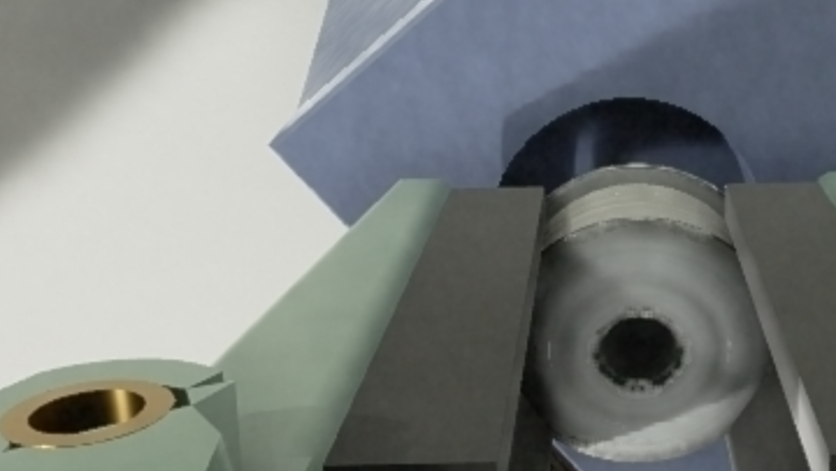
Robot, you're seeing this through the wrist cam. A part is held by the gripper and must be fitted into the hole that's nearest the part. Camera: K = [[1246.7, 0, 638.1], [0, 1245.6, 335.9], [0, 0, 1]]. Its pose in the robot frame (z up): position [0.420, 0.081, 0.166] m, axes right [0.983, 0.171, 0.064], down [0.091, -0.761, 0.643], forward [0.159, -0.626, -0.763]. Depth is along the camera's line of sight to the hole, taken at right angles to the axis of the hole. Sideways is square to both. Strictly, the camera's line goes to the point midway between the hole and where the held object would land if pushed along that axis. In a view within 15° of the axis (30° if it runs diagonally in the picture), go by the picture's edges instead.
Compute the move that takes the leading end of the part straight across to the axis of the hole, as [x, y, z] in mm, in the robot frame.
[-0.2, 1.8, -0.7]
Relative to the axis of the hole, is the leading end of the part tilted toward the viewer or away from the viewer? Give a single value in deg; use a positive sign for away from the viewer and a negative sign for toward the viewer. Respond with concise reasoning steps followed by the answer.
Leading end at (636, 280)
10 mm back along its center line: (638, 340)
If it were straight, that would be at (651, 317)
The difference has a component of 17.0 px away from the viewer
At about 11.97 px/mm, that's 17.0 / 11.97 = 1.4 mm
Its rear end leans asin(1.4 / 10) = 8° that way, so its leading end points toward the viewer
Answer: -8
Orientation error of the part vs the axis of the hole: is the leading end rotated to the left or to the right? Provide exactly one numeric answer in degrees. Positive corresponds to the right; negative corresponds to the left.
+9
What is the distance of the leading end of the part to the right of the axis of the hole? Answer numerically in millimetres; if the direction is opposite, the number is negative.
-0.8
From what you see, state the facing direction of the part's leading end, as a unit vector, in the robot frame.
[0.07, -0.16, -0.99]
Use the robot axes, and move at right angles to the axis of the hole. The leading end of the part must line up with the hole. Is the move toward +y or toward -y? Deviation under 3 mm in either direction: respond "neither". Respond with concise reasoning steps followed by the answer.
Move to the right ≈ 0.8 mm, along [0.87, 0.47, -0.18]
Move away from the viewer ≈ -1.7 mm, along [0.50, -0.81, 0.31]
y: 0.8 × 0.47 + -1.7 × -0.81 = 1.8 mm
Answer: neither
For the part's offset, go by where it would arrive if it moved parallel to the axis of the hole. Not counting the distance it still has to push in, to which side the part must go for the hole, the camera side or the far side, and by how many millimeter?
To the camera side, 1.7 mm.
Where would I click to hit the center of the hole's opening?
(627, 237)
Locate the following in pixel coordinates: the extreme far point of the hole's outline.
(678, 355)
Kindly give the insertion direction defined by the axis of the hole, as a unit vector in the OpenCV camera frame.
[-0.12, -0.33, 0.94]
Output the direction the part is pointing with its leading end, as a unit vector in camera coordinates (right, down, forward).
[-0.02, -0.51, 0.86]
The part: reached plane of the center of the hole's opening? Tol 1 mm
no
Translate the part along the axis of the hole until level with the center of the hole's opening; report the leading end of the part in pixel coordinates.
(627, 257)
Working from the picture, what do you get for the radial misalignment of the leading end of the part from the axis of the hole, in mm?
1.9
